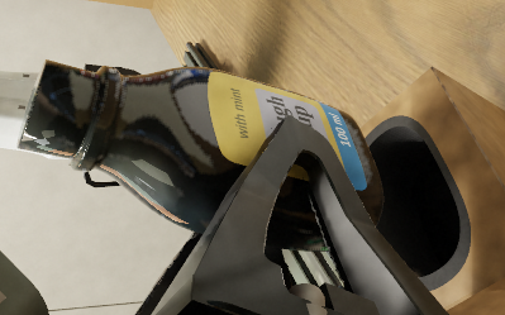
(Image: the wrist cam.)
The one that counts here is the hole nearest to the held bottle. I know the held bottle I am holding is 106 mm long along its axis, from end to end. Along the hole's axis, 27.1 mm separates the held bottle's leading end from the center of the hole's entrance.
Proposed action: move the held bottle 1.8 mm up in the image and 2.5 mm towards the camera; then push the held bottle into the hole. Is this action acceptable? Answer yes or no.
No. Tilt the held bottle's tail end 7° up in the image and 5° towards the camera, pivoting on its leading end. Then make that move, and guide it straight in.

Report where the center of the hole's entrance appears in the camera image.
(404, 195)

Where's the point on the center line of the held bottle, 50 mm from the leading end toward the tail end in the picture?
(220, 147)

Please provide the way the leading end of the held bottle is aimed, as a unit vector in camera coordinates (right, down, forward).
[0.86, 0.30, 0.42]

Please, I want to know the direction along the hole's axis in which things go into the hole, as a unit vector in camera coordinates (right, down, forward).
[0.78, 0.41, 0.47]

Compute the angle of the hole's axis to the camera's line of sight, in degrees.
41°

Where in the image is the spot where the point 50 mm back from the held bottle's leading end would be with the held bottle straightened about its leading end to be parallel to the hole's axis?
(232, 131)

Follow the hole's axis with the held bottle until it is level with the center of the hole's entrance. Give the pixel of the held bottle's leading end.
(398, 197)

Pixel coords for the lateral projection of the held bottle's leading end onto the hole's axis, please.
(354, 174)
